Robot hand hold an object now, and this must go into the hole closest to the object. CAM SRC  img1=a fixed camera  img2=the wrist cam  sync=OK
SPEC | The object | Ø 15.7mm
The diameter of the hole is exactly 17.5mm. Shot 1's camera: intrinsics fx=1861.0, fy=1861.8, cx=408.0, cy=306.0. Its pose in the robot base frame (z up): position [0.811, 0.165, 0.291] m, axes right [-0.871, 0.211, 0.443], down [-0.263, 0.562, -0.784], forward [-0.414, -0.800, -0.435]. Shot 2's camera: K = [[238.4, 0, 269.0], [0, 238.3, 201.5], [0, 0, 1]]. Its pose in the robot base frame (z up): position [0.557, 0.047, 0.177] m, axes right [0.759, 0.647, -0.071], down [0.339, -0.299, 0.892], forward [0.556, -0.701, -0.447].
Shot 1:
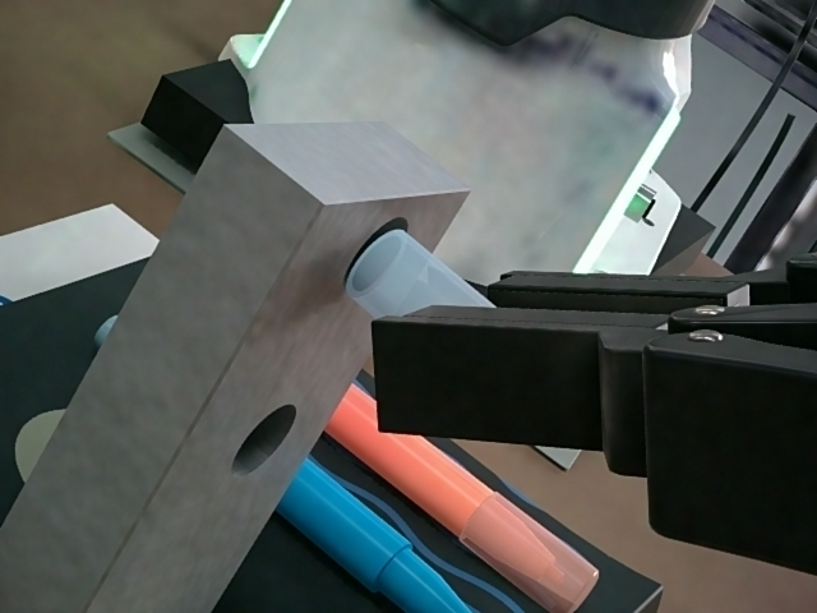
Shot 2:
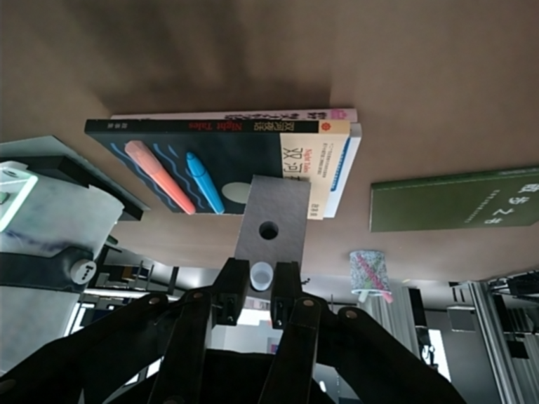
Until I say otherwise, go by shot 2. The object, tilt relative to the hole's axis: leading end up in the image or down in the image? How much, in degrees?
0°
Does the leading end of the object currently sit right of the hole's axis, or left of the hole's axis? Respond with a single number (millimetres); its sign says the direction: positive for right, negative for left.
1.8
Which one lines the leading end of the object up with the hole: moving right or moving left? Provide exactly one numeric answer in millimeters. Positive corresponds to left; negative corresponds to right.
1.8
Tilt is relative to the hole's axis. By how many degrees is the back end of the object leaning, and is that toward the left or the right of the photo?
4°, toward the right.
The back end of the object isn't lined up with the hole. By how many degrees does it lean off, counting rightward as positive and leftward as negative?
+4°
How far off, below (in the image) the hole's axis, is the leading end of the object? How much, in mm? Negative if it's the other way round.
0.0
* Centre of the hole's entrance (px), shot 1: (375, 256)
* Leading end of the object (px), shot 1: (376, 263)
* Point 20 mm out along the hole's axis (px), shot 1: (458, 322)
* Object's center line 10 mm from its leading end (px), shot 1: (415, 297)
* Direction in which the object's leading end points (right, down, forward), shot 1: [-0.70, -0.60, 0.38]
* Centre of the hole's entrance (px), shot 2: (259, 280)
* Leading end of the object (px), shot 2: (261, 280)
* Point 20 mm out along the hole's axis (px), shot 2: (257, 276)
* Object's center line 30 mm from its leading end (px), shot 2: (261, 273)
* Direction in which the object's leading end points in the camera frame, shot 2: [-0.04, 0.44, 0.89]
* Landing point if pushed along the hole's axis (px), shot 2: (261, 280)
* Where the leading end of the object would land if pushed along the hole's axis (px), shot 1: (370, 258)
